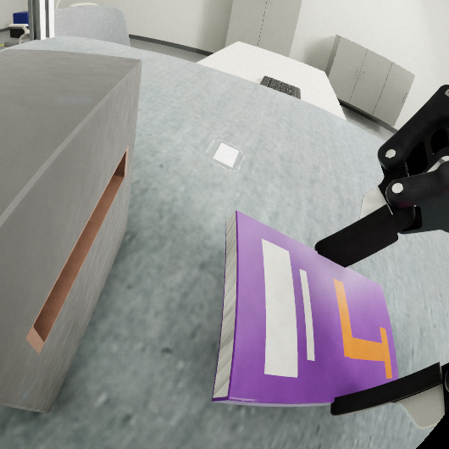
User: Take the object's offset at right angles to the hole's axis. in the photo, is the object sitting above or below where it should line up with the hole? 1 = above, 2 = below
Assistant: 2

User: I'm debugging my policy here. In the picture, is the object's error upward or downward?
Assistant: Downward

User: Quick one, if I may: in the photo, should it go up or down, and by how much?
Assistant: Up, 7.6 mm

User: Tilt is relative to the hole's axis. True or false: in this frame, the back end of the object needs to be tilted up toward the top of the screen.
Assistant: True

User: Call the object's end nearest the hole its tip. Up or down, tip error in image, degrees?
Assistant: Up 8°

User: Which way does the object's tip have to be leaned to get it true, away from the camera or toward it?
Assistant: Away

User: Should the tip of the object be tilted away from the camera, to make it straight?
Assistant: Yes
